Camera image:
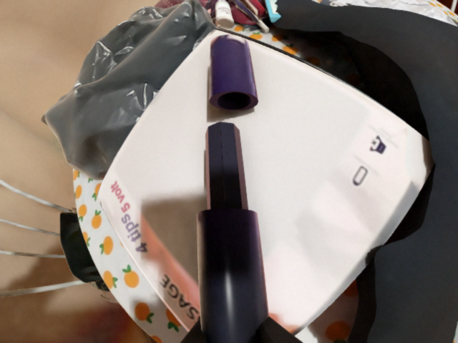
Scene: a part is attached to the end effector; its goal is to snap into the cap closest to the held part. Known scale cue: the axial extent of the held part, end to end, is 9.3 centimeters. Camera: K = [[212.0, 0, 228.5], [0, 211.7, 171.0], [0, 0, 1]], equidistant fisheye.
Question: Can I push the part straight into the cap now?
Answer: Not yet. Tilt the part's rear end 12.1 degrees away from the camera, pivoting on its leading end. Move the part 6 mm right. Then push it straight in.
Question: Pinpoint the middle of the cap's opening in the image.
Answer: (234,101)
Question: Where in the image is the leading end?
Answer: (222,132)
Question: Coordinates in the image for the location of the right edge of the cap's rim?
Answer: (251,100)
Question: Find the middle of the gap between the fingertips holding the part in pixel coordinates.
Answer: (231,327)
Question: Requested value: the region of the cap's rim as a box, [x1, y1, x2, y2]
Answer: [217, 91, 250, 109]
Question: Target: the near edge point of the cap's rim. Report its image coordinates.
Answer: (234,91)
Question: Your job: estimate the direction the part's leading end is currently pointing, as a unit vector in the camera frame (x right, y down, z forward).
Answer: [-0.07, -0.90, 0.43]
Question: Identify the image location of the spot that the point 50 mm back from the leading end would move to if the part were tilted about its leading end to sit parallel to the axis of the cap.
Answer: (227,261)
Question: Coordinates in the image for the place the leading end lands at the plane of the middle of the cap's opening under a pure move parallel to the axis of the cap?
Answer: (221,102)
